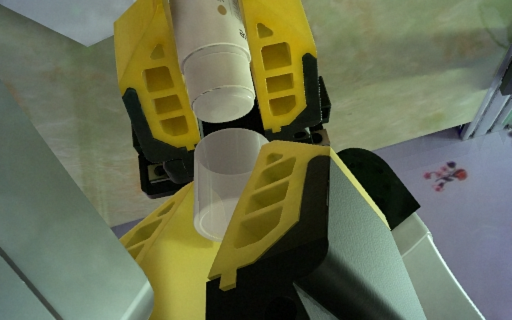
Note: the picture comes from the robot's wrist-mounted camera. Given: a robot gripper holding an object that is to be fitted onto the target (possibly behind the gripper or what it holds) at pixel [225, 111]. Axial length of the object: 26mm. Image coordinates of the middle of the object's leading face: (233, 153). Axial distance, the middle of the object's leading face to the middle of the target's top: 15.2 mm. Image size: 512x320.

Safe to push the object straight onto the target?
Not yet. Swing the object's back end 6° to the right and 18° away from the viewer, pivoting on its leading end. Then push it straight on.
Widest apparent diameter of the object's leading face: 78 px
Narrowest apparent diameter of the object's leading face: 48 px
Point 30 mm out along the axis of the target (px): (243, 195)
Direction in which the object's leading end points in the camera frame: [-0.08, -0.79, 0.61]
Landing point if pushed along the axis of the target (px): (224, 112)
